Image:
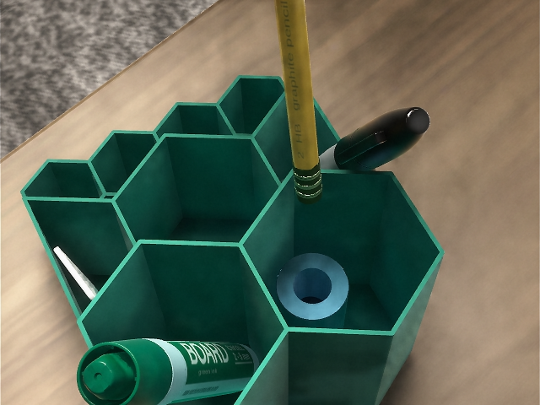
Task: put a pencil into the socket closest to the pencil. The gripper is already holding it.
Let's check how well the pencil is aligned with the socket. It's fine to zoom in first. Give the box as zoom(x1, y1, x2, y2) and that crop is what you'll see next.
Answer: zoom(180, 110, 410, 340)
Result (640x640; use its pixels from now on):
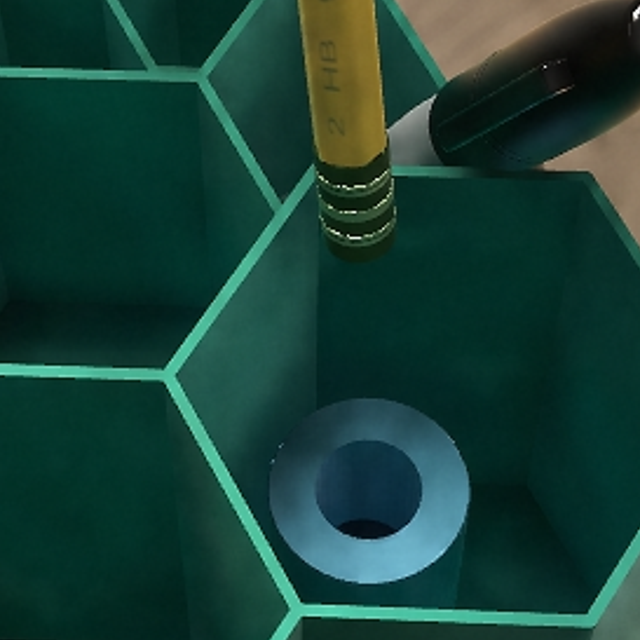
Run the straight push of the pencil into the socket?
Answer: No. Tilt the pencil's upper end 6° to the right and 14° nearer to the camera, pivoting on its leading end. Move the pencil 2.3 mm to the right and 6.5 mm nearer to the camera. Then guide it straight in.
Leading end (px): (360, 237)
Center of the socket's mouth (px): (368, 489)
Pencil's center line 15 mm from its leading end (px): (350, 139)
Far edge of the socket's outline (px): (370, 439)
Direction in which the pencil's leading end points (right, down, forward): [0.10, 0.65, 0.75]
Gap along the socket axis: 53.1 mm
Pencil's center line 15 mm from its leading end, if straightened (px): (363, 168)
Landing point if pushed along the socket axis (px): (351, 438)
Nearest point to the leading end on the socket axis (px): (379, 293)
